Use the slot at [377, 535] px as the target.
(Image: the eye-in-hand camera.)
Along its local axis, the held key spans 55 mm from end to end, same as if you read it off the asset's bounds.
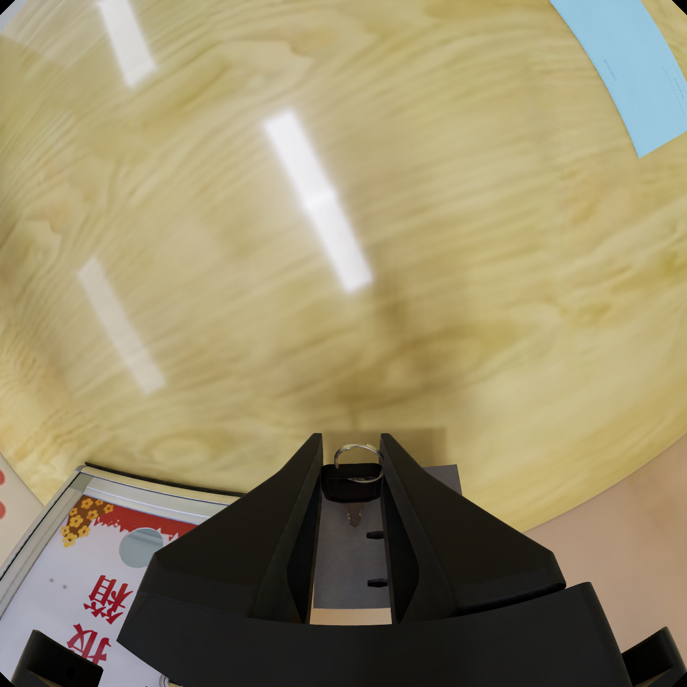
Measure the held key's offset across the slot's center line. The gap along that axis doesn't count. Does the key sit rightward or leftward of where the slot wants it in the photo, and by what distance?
Leftward, 9.9 mm
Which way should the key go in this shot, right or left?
It should go right.
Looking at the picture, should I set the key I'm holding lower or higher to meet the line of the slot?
lower
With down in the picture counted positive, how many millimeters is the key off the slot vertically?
-3.0 mm
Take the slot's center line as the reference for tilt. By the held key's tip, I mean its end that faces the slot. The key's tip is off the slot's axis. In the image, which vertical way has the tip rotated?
Down
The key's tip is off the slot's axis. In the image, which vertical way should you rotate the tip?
Up
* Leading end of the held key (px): (355, 526)
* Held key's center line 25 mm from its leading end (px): (352, 497)
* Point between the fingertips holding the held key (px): (351, 446)
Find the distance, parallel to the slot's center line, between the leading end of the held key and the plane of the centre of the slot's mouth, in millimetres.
Unclear from nearly end-on: roughly 4 to 20 mm. A look from the side would settle it.
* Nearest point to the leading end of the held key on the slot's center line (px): (378, 531)
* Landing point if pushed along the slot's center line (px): (355, 529)
